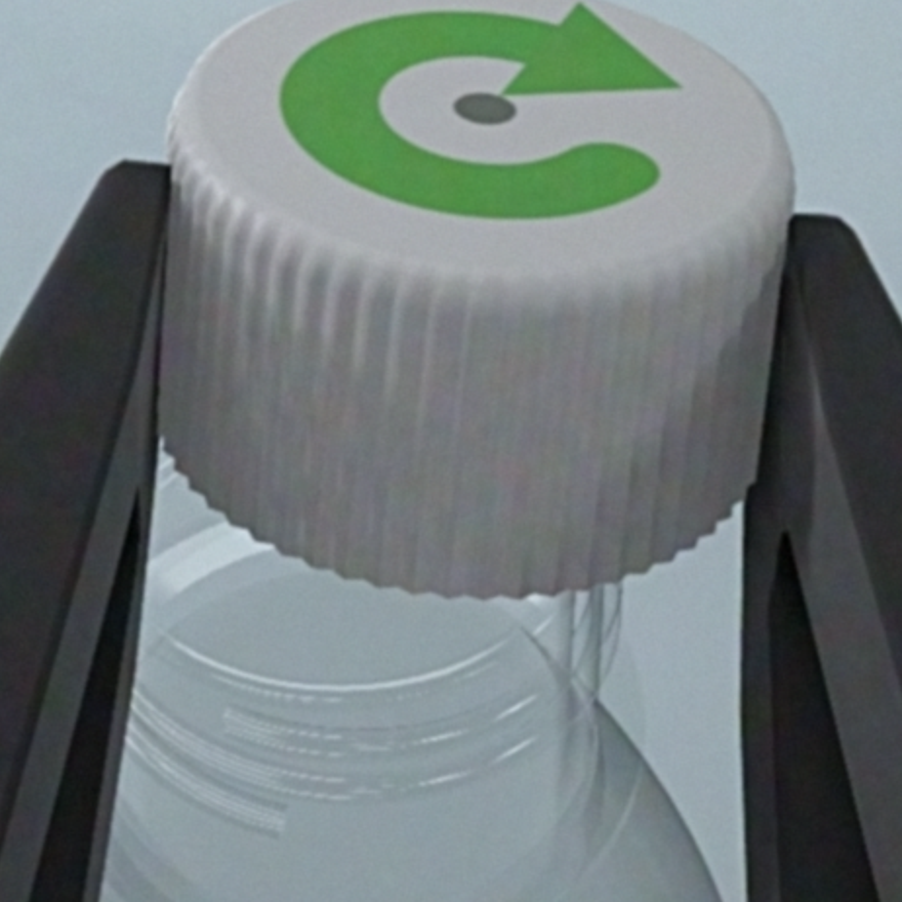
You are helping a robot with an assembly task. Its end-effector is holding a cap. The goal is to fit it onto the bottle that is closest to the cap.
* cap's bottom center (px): [457, 398]
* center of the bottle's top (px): [343, 491]
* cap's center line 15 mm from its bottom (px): [482, 143]
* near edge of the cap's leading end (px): [466, 600]
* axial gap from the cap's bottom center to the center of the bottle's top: 0.0049 m
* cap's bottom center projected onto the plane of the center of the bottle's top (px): [456, 468]

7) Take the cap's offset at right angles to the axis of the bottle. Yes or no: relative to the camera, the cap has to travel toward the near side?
Yes

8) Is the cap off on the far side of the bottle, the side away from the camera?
Yes

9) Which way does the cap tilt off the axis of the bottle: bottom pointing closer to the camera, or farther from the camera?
closer

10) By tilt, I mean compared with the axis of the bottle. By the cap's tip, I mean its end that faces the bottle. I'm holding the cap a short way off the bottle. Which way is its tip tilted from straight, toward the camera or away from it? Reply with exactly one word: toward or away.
toward

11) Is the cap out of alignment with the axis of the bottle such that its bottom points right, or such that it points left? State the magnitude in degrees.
left, 4 deg

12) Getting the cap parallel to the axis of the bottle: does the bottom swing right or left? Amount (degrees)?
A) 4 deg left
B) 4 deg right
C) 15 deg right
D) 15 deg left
B
